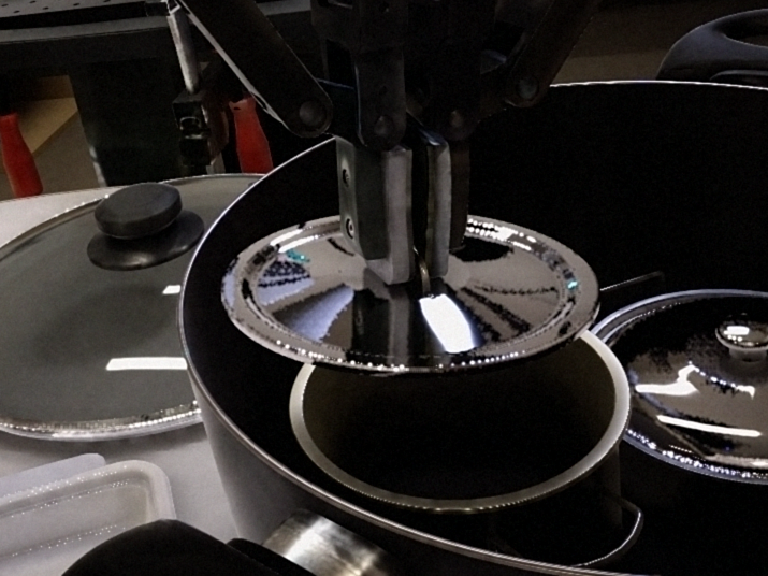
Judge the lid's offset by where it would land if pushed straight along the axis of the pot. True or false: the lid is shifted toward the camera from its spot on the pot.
True
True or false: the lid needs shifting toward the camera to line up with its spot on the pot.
False
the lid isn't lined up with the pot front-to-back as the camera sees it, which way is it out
forward, toward the camera
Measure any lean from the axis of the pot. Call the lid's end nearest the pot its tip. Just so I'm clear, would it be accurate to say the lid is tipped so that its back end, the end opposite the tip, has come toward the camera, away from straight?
No
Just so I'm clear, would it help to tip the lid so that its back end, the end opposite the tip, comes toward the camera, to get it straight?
Yes
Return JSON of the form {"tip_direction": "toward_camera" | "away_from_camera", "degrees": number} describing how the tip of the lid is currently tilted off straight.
{"tip_direction": "toward_camera", "degrees": 6}
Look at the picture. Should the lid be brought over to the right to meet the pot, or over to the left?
right
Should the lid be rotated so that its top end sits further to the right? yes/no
no
